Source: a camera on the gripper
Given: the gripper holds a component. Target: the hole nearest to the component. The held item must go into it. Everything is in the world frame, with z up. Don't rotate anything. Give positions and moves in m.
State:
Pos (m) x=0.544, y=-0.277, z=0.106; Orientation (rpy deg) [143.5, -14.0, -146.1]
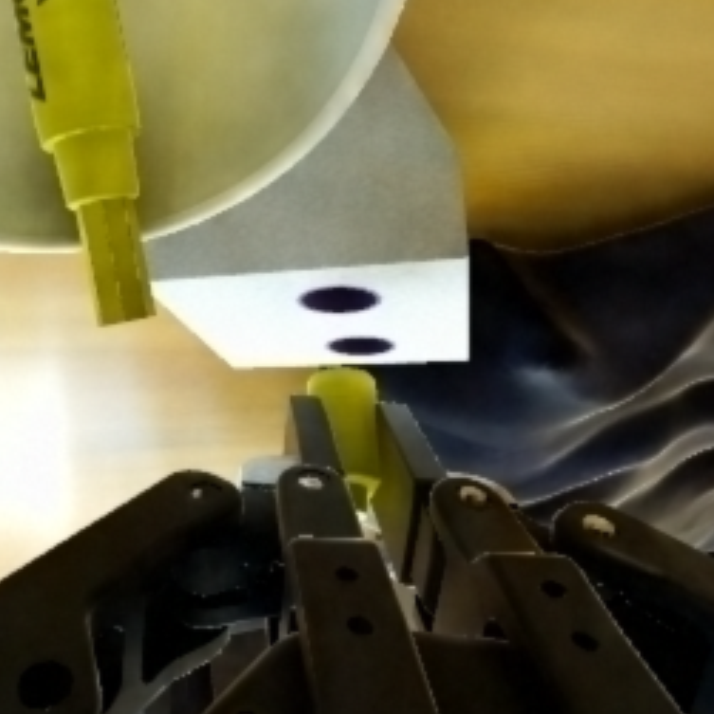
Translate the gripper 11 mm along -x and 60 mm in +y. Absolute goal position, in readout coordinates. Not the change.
x=0.533, y=-0.217, z=0.106

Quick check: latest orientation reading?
[143.5, -14.0, -146.1]
